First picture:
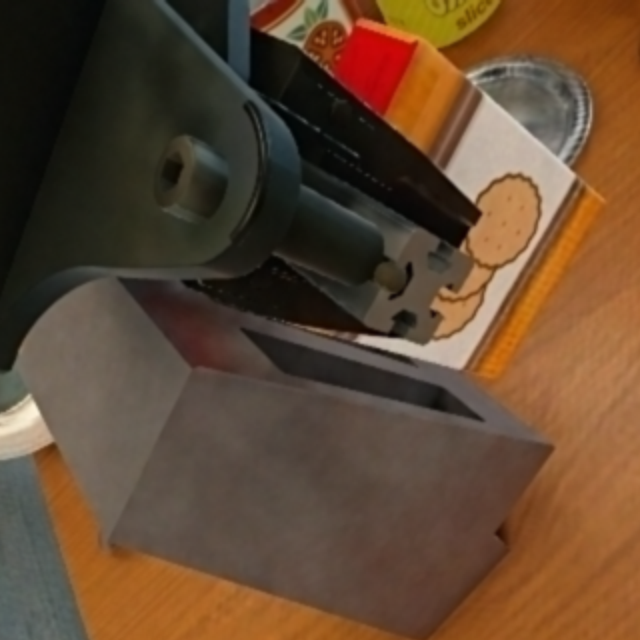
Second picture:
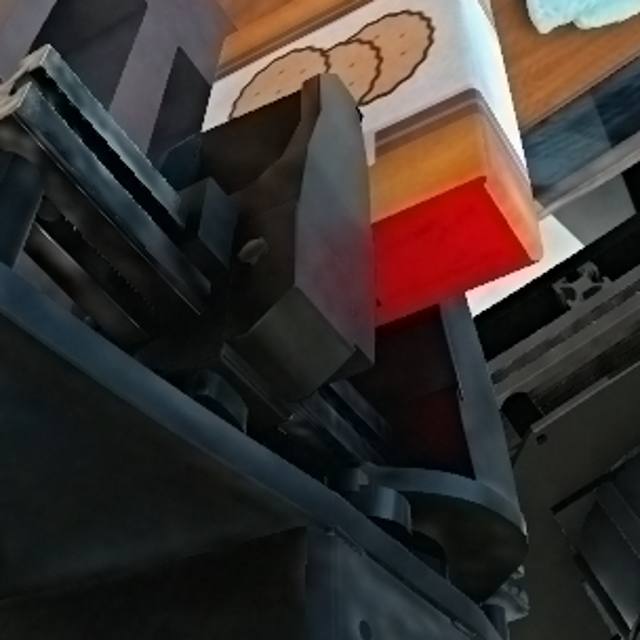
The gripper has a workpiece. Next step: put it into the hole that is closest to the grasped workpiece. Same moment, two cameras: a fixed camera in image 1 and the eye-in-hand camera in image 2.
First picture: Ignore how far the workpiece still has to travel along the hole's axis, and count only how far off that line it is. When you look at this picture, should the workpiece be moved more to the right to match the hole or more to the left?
right
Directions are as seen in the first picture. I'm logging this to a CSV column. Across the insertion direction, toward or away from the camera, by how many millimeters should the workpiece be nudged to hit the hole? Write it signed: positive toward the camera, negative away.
-4.7
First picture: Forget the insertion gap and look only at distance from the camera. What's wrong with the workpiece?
Too close to the camera.
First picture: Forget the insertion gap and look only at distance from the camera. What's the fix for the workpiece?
Move it away from the camera.
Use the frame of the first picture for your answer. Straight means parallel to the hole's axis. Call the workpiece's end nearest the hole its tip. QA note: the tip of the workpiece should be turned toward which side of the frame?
Left
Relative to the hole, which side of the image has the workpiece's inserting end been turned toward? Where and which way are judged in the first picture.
Right
